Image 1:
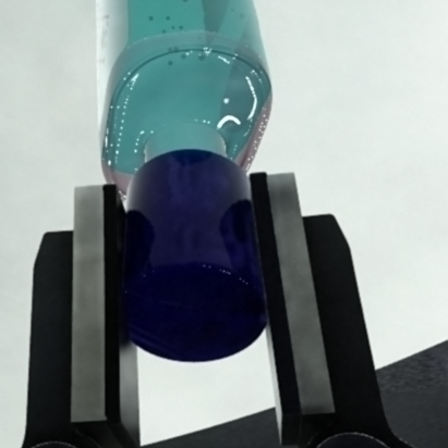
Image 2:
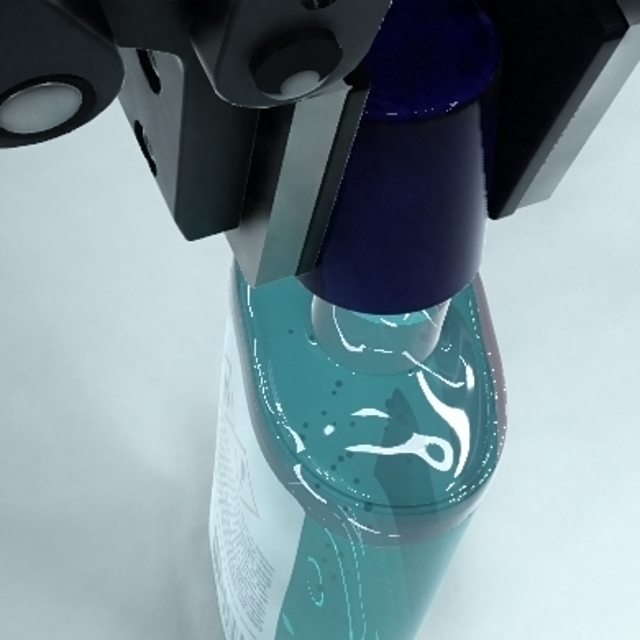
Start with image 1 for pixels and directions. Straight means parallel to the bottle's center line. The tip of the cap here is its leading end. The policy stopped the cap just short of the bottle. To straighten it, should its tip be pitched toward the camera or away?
Its tip should be pitched toward the camera.
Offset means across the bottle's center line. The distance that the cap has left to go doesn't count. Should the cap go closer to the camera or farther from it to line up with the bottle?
Farther
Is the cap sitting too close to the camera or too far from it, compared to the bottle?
Too close
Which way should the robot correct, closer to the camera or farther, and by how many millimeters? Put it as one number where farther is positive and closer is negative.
+2 mm
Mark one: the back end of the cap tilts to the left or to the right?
left
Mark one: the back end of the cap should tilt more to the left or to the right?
right
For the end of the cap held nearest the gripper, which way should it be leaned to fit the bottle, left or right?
right
